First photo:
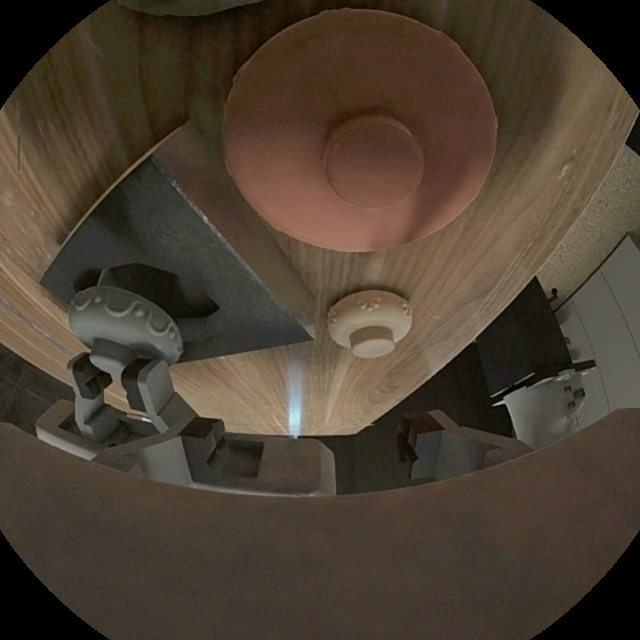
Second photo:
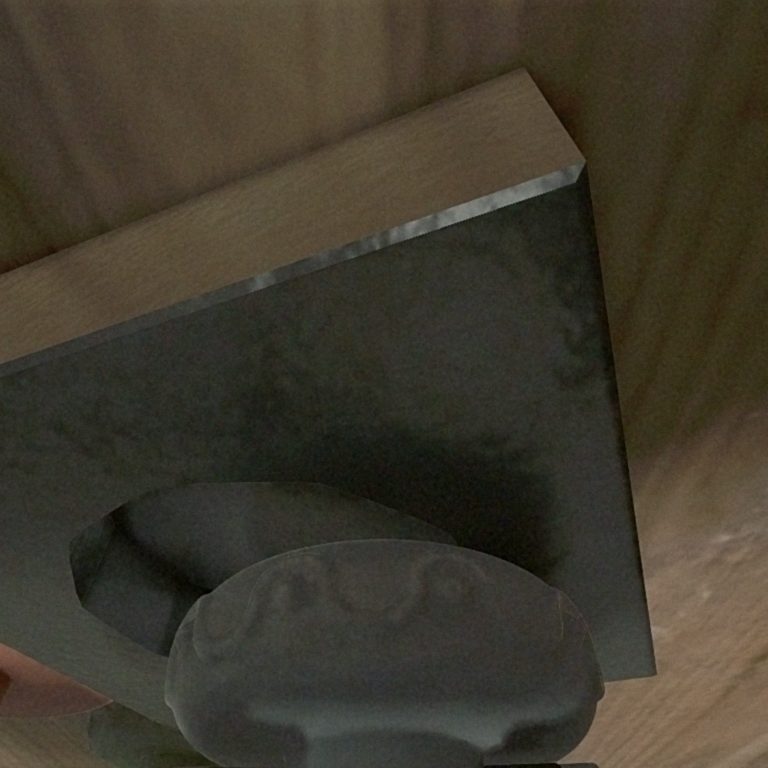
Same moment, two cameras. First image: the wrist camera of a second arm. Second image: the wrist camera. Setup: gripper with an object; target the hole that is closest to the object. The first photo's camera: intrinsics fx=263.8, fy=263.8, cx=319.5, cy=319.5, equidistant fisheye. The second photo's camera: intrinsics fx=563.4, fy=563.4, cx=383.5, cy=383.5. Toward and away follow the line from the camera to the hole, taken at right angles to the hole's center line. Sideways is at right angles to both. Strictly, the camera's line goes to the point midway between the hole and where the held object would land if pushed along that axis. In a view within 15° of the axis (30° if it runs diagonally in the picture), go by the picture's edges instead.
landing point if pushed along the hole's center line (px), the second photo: [384, 603]
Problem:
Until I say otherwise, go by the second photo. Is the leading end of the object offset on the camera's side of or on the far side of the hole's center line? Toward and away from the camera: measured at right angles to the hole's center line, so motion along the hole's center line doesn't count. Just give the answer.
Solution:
camera's side
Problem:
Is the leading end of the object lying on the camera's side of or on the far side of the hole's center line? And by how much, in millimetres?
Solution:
camera's side, 2 mm
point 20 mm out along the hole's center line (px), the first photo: [145, 349]
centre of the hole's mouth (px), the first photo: [157, 310]
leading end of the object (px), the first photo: [129, 318]
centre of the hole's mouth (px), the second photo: [281, 603]
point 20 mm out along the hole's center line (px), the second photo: [260, 743]
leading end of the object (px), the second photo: [384, 626]
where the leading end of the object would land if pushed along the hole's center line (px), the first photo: [131, 311]
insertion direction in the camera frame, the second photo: [0.01, -0.68, 0.74]
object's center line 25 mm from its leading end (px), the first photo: [114, 365]
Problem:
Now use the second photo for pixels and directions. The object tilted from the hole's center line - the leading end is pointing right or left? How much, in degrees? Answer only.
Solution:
left, 0.4 degrees
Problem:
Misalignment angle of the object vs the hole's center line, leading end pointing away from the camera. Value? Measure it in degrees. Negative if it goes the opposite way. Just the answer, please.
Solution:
-0.4
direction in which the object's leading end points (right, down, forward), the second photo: [0.00, -0.68, 0.73]
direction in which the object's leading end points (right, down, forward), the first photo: [-0.01, -0.85, 0.52]
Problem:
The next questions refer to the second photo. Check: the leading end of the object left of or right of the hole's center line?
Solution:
right
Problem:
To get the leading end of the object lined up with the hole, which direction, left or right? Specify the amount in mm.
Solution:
left, 17 mm
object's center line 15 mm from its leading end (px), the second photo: [384, 733]
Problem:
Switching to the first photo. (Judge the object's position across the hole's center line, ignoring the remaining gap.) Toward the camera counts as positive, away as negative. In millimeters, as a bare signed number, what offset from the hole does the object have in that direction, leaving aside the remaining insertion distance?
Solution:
-12
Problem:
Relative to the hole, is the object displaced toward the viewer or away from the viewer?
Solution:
Away from the viewer
